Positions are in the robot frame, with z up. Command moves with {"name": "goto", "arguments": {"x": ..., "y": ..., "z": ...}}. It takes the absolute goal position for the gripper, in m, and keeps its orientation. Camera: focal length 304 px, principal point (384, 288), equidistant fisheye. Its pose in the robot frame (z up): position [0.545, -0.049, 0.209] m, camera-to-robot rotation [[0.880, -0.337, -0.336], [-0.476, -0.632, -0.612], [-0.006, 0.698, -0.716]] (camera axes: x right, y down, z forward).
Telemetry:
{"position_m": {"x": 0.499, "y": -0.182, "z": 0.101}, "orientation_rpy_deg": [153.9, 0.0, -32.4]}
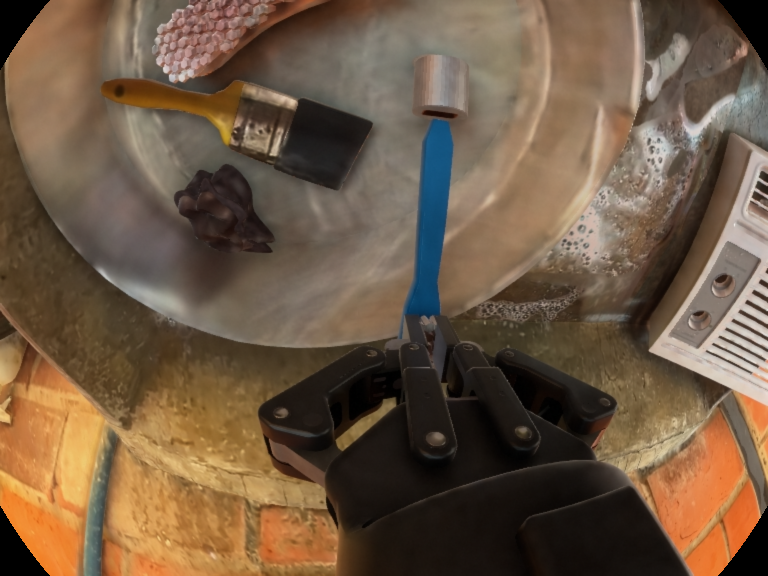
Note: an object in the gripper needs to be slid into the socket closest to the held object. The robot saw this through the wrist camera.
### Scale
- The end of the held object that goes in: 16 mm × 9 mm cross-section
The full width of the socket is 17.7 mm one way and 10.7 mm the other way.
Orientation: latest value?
[153.9, 0.0, -32.4]
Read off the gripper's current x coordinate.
0.499
